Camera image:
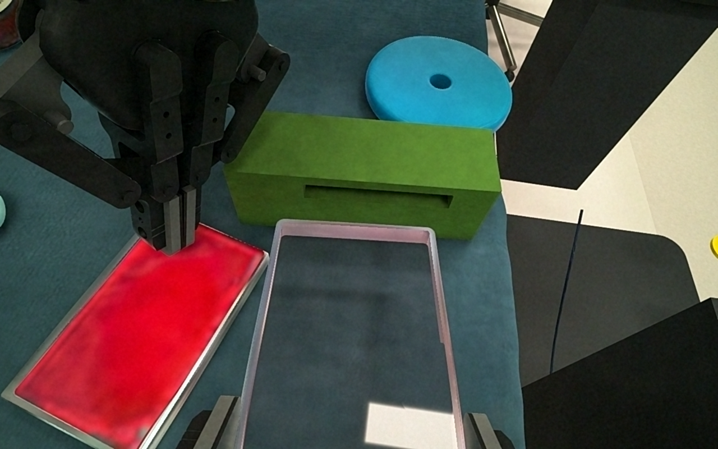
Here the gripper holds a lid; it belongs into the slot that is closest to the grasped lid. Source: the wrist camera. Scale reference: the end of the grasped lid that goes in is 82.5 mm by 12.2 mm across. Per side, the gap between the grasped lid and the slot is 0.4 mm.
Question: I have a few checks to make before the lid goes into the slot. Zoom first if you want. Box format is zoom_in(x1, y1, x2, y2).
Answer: zoom_in(140, 79, 510, 449)
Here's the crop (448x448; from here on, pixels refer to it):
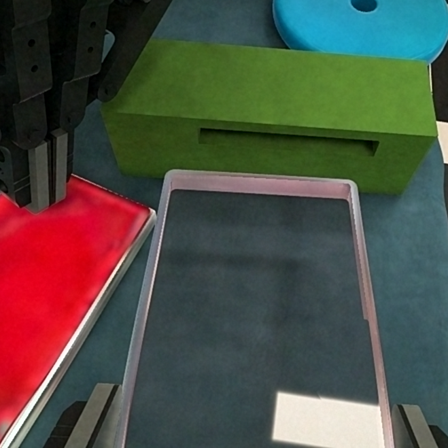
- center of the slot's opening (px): (288, 142)
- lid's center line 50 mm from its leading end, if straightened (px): (255, 292)
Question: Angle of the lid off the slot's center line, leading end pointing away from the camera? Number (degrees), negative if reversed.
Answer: +11
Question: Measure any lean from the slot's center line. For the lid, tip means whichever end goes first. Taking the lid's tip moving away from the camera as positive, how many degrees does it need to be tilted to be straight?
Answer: -11°
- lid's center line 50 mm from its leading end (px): (258, 281)
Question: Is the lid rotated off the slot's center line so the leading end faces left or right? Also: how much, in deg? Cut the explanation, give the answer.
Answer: left, 1°
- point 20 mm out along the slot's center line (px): (287, 179)
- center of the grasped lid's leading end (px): (261, 181)
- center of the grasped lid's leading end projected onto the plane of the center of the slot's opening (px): (263, 140)
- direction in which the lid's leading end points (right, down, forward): [0.02, -0.74, 0.67]
